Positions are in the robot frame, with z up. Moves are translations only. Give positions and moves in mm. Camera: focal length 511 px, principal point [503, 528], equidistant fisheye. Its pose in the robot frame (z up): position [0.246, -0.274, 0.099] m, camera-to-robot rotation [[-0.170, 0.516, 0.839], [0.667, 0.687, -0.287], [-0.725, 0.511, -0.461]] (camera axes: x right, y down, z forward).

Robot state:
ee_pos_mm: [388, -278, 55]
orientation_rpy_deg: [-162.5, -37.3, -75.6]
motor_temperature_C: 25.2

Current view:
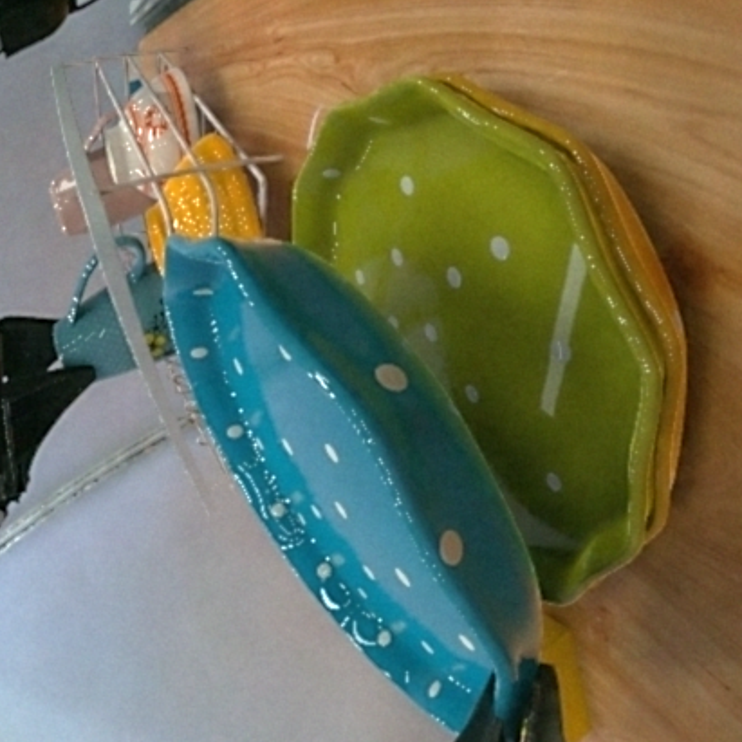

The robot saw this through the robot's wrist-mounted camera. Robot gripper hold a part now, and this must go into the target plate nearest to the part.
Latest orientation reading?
[-162.5, -37.3, -75.6]

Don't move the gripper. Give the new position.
[388, -278, 55]
